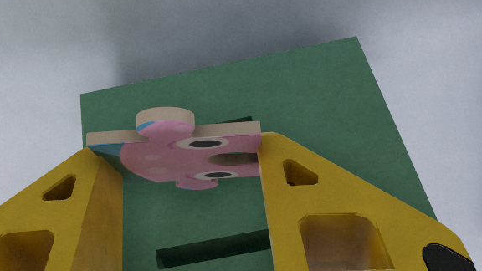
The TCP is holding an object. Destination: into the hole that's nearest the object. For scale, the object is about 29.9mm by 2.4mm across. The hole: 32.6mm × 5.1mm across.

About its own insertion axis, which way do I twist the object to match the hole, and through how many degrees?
Counterclockwise, through 9 degrees.
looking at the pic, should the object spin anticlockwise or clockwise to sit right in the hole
anticlockwise
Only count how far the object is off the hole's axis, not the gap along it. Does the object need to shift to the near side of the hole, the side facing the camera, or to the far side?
near
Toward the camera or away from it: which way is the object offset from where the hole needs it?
Away
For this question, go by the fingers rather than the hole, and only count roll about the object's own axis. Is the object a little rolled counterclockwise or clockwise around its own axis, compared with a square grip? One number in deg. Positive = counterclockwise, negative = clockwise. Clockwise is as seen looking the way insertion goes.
-1
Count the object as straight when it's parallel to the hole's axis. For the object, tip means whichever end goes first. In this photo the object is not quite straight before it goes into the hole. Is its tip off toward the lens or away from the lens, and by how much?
Away from the lens, 11°
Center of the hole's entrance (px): (219, 248)
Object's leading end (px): (199, 184)
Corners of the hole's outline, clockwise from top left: (155, 250), (280, 226), (286, 246), (157, 270)
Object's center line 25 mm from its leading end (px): (183, 156)
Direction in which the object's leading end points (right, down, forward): [0.19, 0.44, 0.88]
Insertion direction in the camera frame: [0.19, 0.61, 0.77]
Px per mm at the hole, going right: 4.0
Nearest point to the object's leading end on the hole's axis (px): (208, 210)
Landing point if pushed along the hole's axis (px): (210, 224)
